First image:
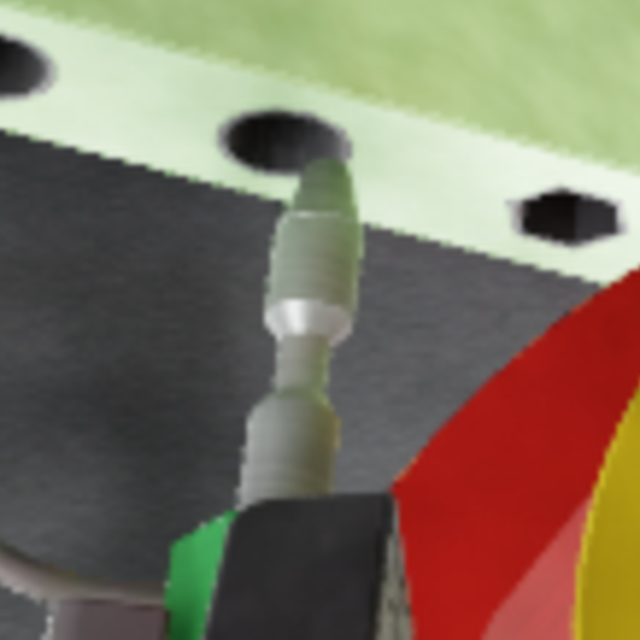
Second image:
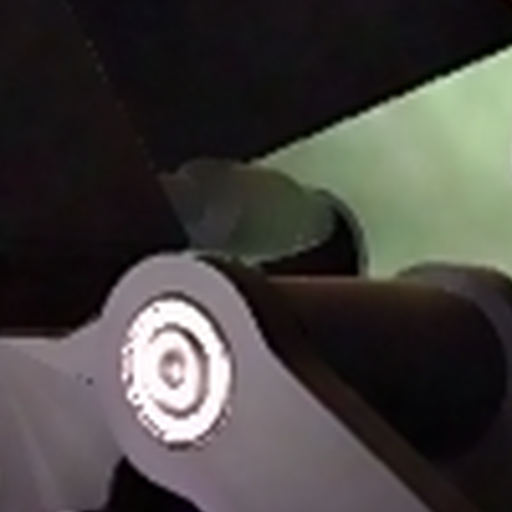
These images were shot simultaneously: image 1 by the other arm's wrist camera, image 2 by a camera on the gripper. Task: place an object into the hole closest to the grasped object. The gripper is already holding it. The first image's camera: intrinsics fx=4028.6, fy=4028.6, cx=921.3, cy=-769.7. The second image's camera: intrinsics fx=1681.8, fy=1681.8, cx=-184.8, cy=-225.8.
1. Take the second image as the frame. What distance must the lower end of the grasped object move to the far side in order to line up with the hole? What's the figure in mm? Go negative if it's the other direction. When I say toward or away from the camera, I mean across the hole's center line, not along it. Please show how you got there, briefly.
The second image: leading end at (318, 219), hole at (308, 258)
The first image: leading end at (328, 166), hole at (284, 143)
Let g be the gap along the axis, d the offset away from the second image's camera, and s the offset downward in the second image
s ≈ -2.7 mm
In the second image it looks -0.5 mm out along the axis: 0.62 g + 0.78 d + 0.01 s = -0.5
In the first image it looks 1.2 mm out along the axis: 0.87 g - 0.31 d + 0.38 s = 1.2
Solving: g = 1.8 mm, d = -2.1 mm
Answer: +2.1
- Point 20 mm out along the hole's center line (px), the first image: (246, 409)
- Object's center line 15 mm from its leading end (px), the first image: (302, 366)
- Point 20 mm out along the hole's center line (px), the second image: (104, 234)
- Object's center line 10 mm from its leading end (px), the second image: (220, 207)
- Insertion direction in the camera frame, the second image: [0.81, 0.23, 0.54]
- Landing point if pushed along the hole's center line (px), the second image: (335, 222)
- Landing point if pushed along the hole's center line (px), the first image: (331, 143)
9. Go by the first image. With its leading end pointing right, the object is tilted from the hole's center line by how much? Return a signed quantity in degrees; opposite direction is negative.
0
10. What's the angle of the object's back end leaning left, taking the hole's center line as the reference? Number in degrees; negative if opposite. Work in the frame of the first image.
0
